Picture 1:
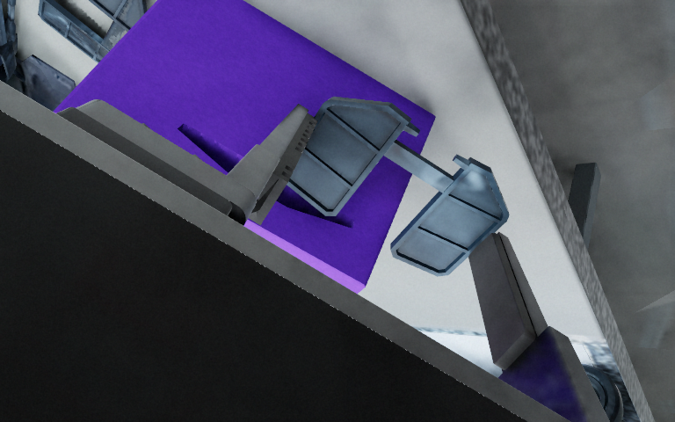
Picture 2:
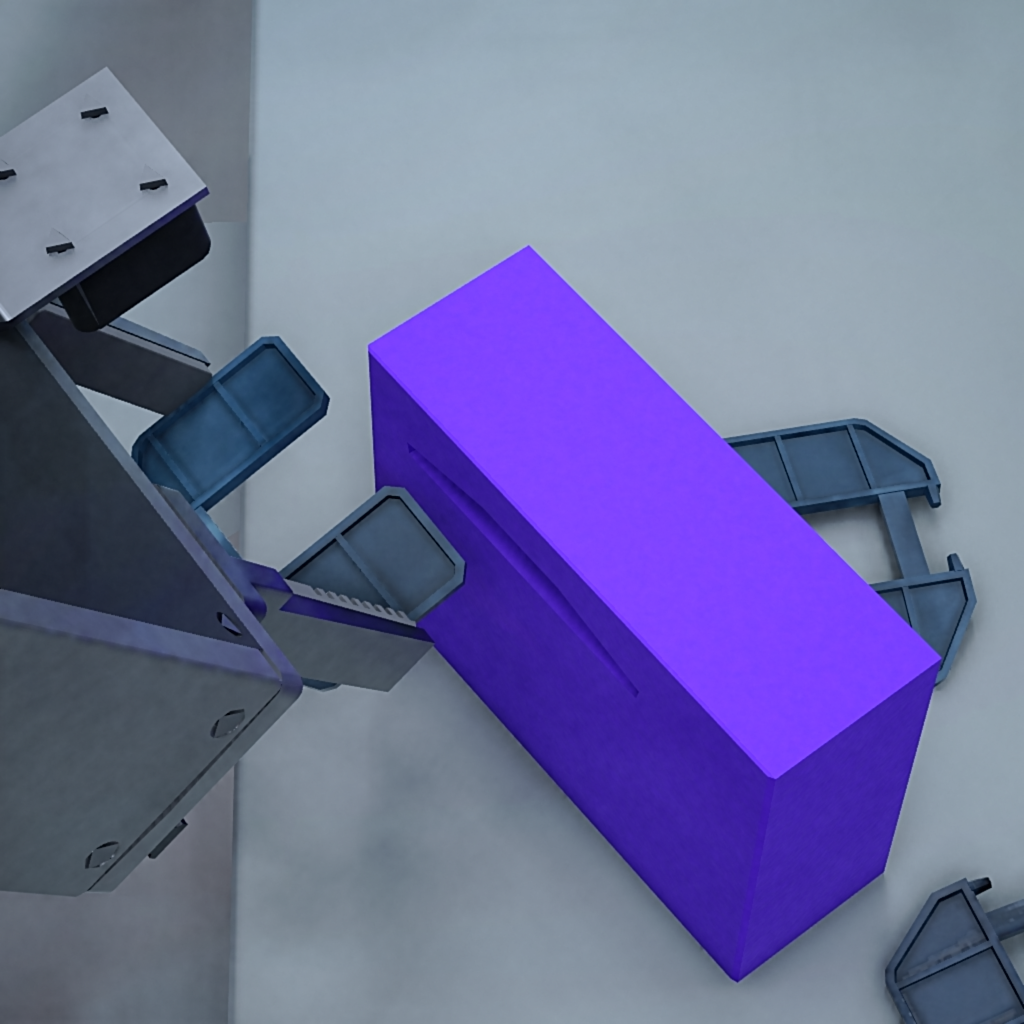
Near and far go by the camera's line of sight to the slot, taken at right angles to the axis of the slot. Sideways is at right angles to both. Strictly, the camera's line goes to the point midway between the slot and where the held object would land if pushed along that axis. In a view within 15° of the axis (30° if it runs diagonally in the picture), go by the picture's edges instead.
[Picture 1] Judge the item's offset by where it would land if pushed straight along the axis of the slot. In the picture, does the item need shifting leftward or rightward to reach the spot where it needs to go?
It needs shifting leftward.

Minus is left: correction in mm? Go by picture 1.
-35 mm

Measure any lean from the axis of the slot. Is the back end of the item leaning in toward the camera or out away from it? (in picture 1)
away
